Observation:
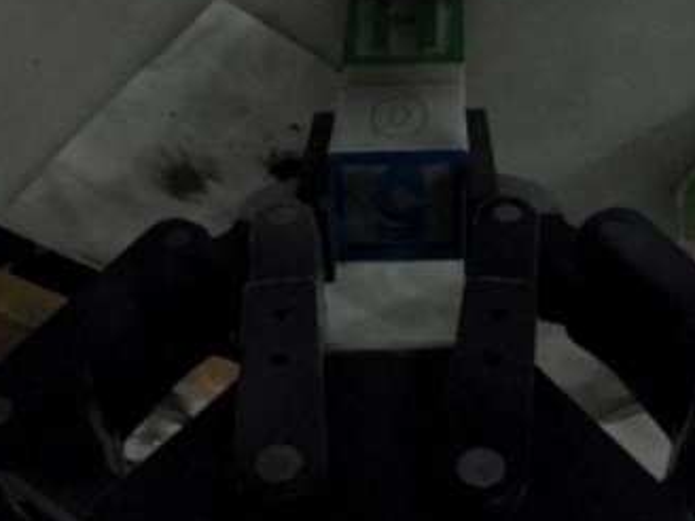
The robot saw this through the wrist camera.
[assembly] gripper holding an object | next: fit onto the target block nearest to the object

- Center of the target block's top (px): (406, 105)
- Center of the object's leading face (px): (402, 139)
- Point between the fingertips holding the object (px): (401, 144)
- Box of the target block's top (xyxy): [340, 64, 465, 141]
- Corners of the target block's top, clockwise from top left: (340, 65), (465, 64), (464, 141), (354, 141)
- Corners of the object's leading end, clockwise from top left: (339, 87), (462, 84), (461, 187), (348, 189)
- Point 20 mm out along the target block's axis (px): (402, 171)
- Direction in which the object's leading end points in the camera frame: [0.08, -0.53, 0.85]
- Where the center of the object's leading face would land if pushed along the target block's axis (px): (404, 113)
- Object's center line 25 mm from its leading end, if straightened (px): (398, 227)
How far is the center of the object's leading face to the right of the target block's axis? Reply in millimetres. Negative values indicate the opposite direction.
-0.3
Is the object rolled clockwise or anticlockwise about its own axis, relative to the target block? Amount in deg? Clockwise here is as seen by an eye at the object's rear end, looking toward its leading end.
Clockwise, 1°
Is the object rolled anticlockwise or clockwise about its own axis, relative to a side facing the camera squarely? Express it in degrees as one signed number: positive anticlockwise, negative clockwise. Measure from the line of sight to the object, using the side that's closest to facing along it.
+4
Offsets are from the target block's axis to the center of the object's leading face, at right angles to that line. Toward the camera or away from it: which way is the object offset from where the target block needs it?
Away
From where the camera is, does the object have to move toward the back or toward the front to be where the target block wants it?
front
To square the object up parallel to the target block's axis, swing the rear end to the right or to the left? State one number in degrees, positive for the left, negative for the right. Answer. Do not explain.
+1
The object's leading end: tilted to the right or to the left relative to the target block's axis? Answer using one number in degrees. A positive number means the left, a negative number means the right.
+1
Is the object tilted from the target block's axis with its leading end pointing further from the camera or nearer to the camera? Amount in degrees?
Further, 22°
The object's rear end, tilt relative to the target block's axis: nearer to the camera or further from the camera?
Nearer
